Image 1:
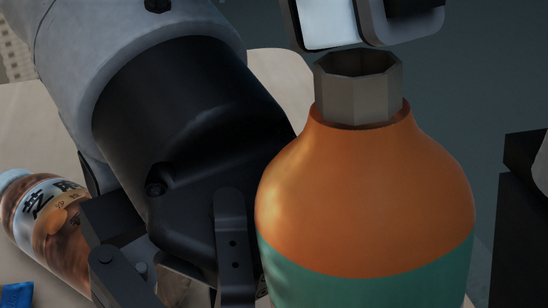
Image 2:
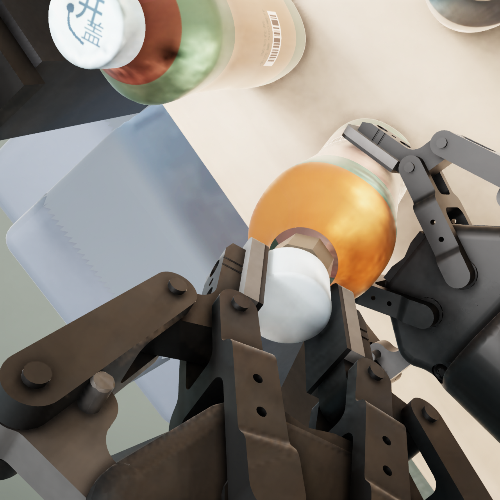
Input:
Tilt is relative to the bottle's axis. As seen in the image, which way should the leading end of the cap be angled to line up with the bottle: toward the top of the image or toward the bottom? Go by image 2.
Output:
bottom
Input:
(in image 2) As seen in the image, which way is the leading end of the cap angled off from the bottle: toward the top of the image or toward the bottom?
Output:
top
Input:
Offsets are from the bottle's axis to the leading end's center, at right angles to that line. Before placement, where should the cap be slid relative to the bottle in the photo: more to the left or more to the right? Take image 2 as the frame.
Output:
It should be slid more to the right.
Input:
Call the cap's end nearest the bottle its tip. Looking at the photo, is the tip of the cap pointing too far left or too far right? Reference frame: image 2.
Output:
It's pointing too far left.
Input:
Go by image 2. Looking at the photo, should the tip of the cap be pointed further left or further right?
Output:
It should be pointed further right.
